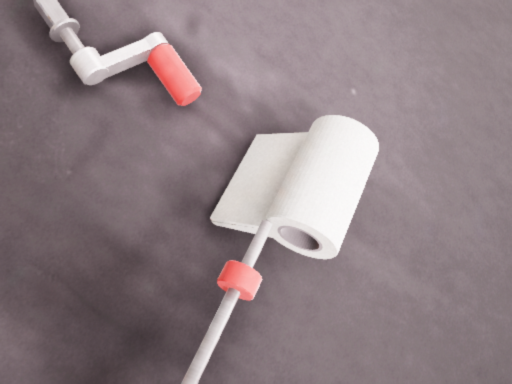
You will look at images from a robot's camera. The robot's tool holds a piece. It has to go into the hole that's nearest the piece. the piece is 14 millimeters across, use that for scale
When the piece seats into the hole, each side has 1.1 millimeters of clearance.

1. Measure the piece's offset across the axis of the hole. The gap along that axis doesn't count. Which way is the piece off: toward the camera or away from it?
Toward the camera, 8.1 mm.
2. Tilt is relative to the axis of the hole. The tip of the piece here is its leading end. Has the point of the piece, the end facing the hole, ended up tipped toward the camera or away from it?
Away from it
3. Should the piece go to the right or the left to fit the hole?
It should go to the right.
